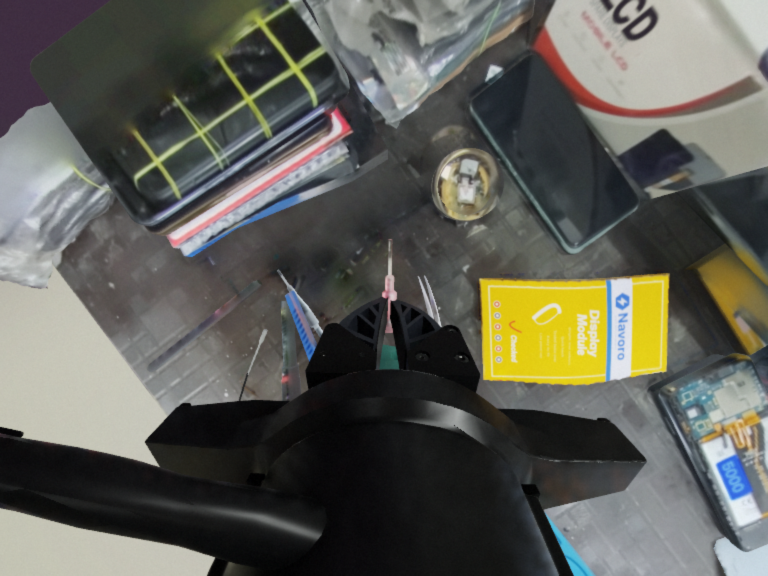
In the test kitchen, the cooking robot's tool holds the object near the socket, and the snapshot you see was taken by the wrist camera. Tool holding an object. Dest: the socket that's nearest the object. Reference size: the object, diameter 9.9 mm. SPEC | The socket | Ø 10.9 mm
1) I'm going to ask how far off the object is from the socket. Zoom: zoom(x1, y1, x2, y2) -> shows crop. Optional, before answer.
zoom(330, 270, 430, 370)
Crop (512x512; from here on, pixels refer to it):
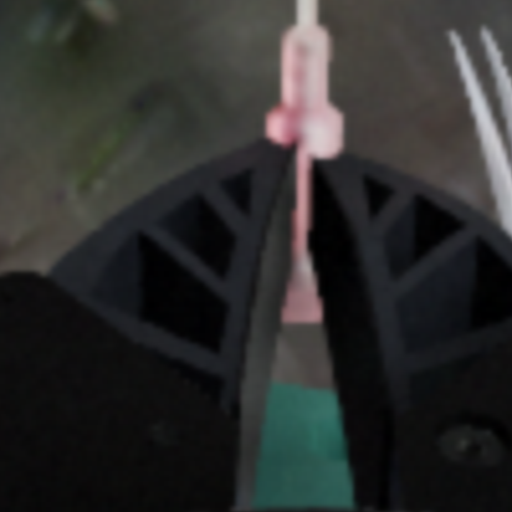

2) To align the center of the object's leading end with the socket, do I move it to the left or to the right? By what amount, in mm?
Right, 6 mm

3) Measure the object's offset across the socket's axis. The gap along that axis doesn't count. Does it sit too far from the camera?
No.

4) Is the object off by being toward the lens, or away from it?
Toward the lens, 3 mm.

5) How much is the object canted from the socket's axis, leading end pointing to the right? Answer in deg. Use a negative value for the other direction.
-1.4
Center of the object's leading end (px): (301, 305)
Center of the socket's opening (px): (340, 438)
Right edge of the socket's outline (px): (377, 438)
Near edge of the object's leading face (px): (300, 322)
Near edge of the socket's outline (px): (341, 460)
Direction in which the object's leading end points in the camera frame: [-0.01, 0.94, 0.33]
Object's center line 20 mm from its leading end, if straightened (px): (300, 175)
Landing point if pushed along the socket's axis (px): (302, 451)
